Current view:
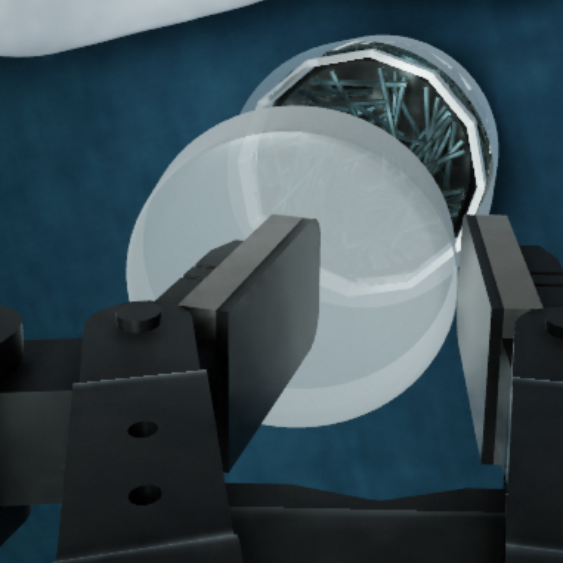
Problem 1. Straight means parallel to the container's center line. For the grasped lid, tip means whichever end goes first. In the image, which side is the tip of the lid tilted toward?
Left

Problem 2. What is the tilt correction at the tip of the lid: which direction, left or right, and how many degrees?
Right, 7°

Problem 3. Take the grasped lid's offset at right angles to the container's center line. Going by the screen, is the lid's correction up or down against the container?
The correction is up on the screen.

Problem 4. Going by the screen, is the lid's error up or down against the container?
The error is down on the screen.

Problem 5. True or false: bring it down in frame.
False

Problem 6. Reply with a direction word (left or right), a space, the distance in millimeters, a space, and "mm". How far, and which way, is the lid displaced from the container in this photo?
left 7.4 mm

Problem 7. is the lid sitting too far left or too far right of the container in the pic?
too far left

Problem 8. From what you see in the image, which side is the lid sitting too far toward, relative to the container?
The left

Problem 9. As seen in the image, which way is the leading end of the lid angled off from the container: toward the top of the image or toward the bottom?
top
